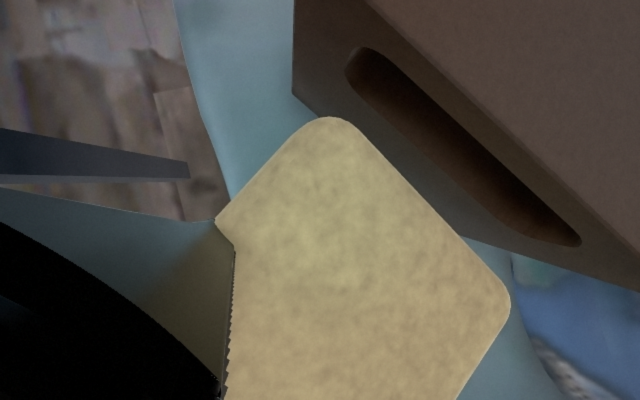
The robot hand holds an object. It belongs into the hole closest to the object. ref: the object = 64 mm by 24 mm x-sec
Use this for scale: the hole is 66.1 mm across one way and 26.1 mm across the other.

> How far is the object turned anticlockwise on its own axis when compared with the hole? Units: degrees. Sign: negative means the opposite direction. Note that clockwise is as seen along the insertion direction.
-8

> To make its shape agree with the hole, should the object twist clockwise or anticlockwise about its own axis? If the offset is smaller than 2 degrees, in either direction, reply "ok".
Anticlockwise
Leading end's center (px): (416, 206)
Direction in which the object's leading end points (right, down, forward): [0.64, -0.75, 0.18]
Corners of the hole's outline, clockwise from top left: (360, 32), (600, 254), (513, 234), (338, 77)

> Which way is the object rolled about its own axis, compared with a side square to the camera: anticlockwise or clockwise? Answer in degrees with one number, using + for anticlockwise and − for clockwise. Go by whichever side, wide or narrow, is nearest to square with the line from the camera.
-29

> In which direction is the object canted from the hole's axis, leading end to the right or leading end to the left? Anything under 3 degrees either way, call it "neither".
neither

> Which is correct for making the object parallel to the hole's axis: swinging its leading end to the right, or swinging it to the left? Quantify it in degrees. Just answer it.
1 degree right
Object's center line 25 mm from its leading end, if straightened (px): (348, 289)
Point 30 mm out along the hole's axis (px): (372, 254)
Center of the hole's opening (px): (453, 155)

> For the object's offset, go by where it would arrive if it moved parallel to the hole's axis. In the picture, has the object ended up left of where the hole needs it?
No

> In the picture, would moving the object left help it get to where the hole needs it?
Yes
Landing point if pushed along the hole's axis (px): (456, 157)
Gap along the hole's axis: 15 mm

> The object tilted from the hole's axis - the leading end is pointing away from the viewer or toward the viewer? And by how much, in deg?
10 degrees away
